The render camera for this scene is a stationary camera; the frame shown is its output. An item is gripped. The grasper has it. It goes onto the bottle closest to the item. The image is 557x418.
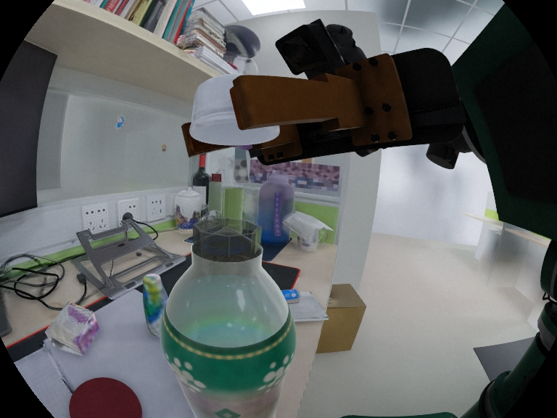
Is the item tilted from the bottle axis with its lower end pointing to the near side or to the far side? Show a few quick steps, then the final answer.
If it were straight, the item would be seen about 99° from end-on
It's seen about 107° from end-on
Its rear end leans 107 - 99 = 8° to the far side, so its lower end points to the near side
So: Near side
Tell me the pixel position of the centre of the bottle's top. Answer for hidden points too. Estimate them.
(227, 225)
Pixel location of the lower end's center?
(234, 135)
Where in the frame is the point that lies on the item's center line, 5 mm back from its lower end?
(234, 121)
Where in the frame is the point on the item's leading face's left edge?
(189, 136)
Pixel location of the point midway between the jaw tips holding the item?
(209, 125)
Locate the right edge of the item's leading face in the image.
(278, 136)
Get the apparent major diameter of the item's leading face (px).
90 px
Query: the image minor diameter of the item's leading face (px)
27 px
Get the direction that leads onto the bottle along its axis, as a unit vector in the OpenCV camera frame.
[-0.09, 0.98, 0.17]
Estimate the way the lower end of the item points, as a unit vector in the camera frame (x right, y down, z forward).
[0.01, 1.00, 0.06]
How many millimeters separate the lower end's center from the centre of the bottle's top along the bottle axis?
31.6 mm
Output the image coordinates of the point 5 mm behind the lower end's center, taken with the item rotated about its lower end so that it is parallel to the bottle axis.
(235, 121)
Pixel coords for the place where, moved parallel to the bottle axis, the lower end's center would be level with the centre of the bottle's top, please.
(228, 226)
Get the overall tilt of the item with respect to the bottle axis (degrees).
9°
